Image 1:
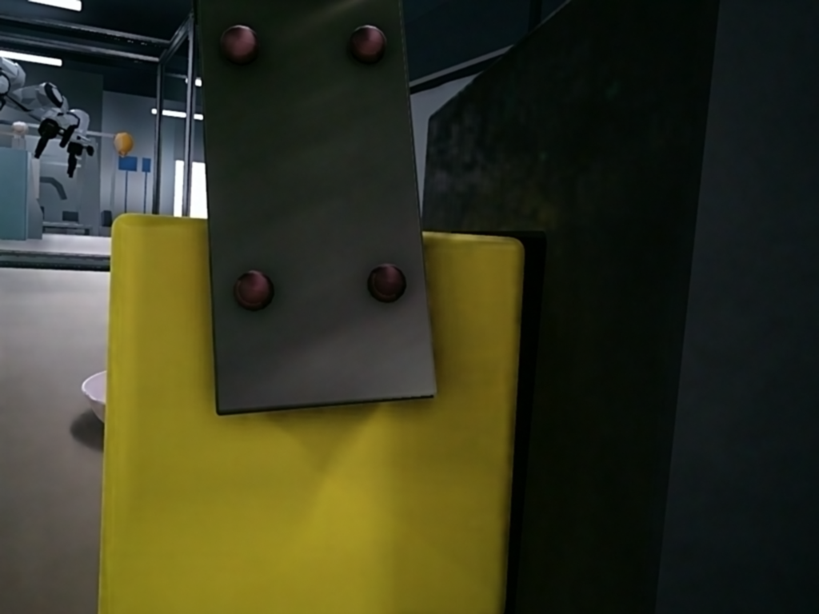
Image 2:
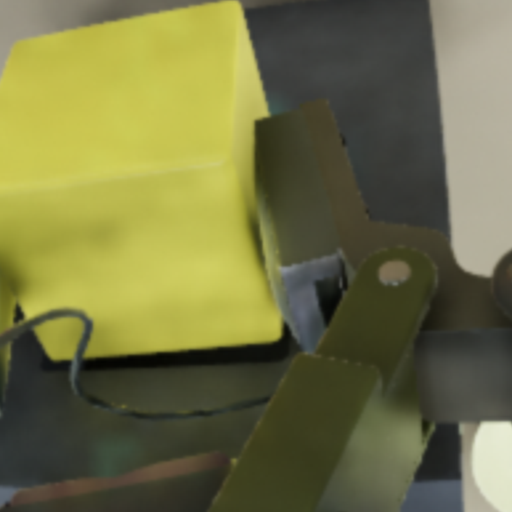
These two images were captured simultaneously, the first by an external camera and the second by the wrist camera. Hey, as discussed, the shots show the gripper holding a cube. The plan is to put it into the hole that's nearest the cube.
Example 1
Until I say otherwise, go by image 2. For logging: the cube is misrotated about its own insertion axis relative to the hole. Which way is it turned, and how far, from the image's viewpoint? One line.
counterclockwise 3.3 degrees
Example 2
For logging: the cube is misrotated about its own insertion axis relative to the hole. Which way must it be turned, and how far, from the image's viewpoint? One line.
clockwise 3.3 degrees
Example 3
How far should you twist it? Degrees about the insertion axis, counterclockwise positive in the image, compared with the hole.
-3.3
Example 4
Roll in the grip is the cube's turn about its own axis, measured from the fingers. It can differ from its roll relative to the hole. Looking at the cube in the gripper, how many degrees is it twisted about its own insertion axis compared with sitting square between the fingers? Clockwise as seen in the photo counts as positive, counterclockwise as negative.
9.6°
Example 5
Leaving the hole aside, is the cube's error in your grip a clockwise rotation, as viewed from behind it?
Yes
